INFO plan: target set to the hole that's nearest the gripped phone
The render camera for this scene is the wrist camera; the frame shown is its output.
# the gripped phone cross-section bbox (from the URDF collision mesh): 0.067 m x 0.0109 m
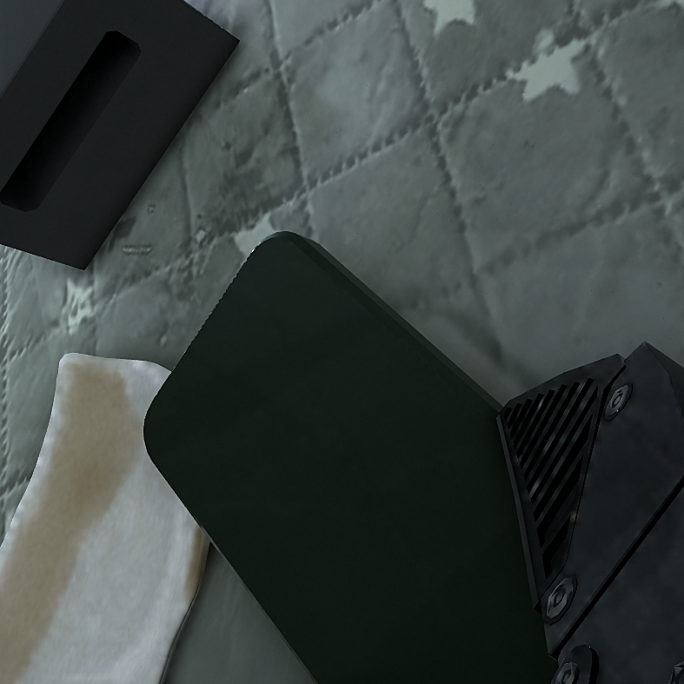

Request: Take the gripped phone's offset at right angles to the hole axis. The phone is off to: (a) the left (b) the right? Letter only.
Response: a
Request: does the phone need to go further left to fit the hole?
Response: no
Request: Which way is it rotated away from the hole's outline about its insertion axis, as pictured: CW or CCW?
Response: CCW
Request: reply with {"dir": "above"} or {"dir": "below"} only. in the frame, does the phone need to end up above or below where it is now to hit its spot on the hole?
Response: {"dir": "above"}
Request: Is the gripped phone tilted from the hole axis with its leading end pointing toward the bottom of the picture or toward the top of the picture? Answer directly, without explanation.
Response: up
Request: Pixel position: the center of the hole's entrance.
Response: (70, 123)
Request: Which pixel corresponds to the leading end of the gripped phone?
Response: (212, 326)
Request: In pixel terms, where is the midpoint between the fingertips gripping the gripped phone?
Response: (454, 576)
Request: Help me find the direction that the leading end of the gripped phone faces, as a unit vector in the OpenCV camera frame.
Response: [-0.68, -0.52, 0.51]
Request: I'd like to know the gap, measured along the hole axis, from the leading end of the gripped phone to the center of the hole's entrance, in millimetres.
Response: 113.5
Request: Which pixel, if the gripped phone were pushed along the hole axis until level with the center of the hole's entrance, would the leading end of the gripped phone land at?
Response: (60, 138)
